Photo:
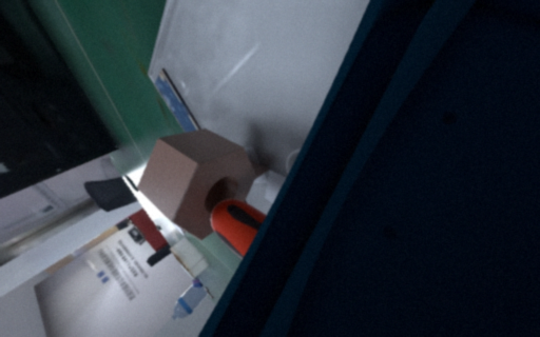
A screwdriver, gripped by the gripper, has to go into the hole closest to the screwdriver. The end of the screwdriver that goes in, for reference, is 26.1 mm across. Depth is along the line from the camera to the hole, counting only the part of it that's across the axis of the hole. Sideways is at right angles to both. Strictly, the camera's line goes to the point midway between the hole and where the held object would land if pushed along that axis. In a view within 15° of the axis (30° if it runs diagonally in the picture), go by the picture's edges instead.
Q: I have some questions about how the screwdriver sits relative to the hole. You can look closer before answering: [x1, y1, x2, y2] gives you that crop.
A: [150, 170, 260, 280]
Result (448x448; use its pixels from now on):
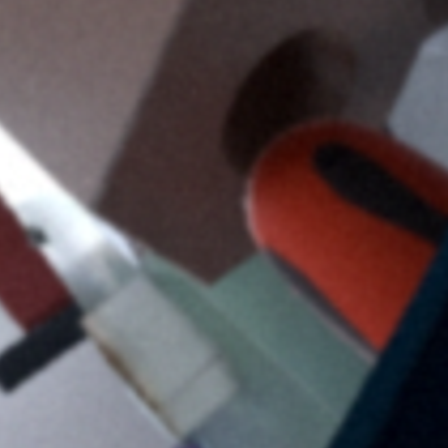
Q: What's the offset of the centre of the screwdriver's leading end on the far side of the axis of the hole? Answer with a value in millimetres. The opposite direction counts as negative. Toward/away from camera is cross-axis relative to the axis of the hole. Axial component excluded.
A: 0
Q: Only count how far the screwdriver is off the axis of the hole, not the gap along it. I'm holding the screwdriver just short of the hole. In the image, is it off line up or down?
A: down
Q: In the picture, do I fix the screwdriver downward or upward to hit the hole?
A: Fix it upward in the picture.
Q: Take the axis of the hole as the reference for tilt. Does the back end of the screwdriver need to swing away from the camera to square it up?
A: No
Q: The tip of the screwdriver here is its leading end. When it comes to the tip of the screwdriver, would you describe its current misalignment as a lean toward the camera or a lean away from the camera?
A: Toward
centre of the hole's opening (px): [294, 103]
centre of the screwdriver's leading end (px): [277, 160]
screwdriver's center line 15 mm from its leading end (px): [350, 214]
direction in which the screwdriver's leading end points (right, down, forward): [-0.81, -0.43, 0.40]
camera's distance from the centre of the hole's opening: 12.9 cm
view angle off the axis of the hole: 55°
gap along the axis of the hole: 4 mm
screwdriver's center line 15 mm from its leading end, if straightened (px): [346, 213]
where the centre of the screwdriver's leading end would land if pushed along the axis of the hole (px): [259, 146]
